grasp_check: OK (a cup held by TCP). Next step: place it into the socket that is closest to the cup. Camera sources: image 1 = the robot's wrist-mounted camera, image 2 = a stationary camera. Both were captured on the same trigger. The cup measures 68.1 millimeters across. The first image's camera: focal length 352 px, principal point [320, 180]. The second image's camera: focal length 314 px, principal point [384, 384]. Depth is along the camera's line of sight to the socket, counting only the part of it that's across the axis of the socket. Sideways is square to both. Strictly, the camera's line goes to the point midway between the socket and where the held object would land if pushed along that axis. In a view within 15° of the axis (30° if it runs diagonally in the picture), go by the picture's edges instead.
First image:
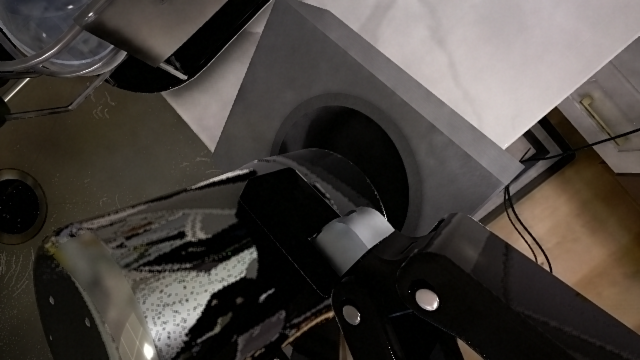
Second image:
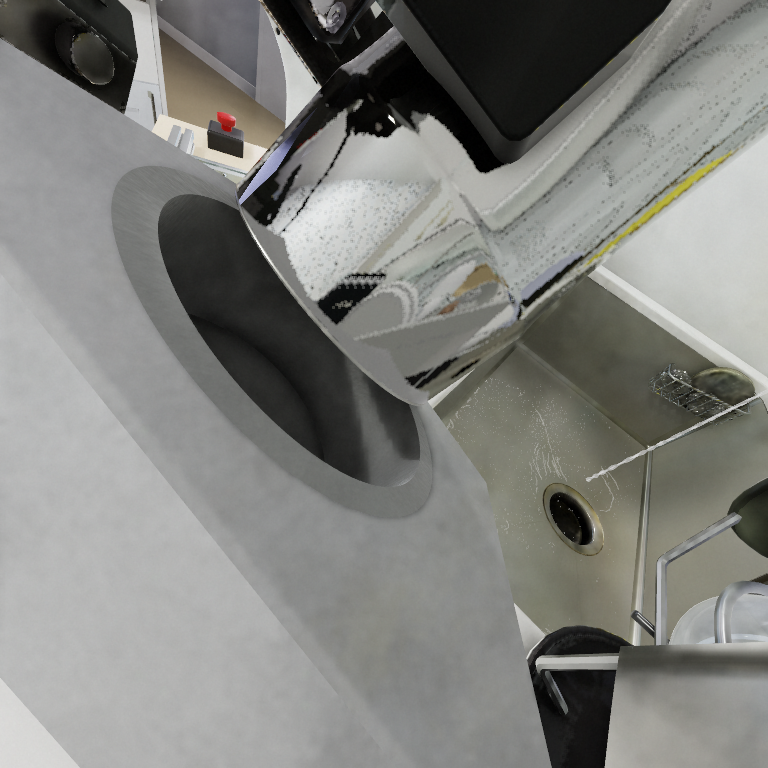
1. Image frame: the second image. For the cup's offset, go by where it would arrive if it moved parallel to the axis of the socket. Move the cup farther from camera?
No
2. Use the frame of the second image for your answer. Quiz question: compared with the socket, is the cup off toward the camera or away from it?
Away from it
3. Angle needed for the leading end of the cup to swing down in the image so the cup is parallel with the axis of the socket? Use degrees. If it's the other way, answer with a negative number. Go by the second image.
-1.2
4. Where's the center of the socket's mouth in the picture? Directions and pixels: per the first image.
[333, 186]
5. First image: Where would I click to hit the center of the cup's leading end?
[320, 223]
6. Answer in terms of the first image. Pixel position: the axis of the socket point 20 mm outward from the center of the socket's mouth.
[305, 196]
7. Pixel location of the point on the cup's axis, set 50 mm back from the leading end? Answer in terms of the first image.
[232, 266]
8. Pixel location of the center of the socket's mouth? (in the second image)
[328, 338]
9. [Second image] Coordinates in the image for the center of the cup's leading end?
[349, 300]
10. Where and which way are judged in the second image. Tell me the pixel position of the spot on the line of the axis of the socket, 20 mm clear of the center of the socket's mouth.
[398, 282]
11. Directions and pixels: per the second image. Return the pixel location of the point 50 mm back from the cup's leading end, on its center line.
[515, 155]
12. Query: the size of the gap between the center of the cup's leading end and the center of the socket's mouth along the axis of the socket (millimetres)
5.8 mm
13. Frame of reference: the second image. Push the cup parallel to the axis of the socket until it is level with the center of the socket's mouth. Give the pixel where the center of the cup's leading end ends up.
[332, 313]
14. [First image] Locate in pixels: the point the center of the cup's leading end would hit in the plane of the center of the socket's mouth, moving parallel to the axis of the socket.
[327, 219]
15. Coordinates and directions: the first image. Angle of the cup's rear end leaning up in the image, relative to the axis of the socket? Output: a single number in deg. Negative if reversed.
-1.2
